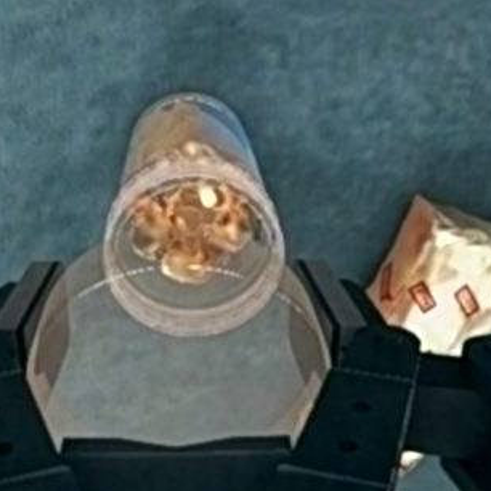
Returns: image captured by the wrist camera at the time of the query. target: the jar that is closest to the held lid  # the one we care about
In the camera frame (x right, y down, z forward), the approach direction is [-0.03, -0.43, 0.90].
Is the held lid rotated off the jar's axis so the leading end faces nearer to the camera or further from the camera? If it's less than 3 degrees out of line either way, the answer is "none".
none
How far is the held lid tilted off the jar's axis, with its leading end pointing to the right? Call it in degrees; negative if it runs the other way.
0
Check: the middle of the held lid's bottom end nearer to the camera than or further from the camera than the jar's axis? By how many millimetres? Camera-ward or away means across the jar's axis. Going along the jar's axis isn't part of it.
16.7 mm nearer
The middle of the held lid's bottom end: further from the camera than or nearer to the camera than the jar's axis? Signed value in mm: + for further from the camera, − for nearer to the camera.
-16.7
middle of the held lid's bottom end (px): (178, 352)
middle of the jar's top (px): (193, 259)
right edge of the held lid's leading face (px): (318, 347)
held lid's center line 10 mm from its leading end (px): (179, 383)
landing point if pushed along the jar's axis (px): (178, 208)
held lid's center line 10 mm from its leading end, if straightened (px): (178, 383)
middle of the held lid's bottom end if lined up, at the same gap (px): (201, 418)
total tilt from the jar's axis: 0 degrees
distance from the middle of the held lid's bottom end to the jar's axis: 17.2 mm
